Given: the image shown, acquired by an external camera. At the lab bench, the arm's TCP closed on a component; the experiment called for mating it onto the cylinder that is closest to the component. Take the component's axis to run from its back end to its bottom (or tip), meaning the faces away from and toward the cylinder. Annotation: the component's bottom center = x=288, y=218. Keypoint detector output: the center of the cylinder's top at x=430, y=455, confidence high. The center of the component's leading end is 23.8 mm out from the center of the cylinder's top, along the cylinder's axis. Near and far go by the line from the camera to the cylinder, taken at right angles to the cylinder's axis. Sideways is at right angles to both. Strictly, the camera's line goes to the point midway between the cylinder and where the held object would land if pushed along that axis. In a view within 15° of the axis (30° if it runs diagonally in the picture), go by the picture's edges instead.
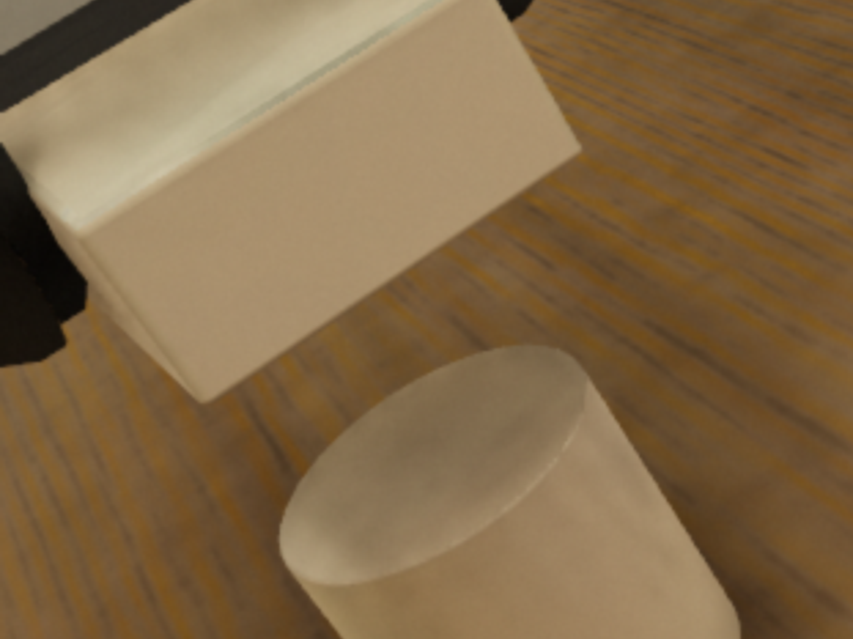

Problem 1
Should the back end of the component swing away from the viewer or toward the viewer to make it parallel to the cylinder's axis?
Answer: Toward

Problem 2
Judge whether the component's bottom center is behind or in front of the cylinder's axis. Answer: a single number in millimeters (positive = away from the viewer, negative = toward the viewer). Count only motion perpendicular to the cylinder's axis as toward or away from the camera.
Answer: 1.3

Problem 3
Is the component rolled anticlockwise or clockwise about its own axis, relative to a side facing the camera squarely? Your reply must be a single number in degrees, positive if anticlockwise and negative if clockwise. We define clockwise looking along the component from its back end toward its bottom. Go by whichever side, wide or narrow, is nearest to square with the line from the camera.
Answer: 7.8
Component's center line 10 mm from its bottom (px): x=217, y=112
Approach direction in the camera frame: [0.40, 0.78, 0.47]
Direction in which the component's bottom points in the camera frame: [0.43, 0.81, 0.39]
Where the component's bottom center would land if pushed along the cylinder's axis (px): x=439, y=441
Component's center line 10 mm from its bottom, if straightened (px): x=217, y=115
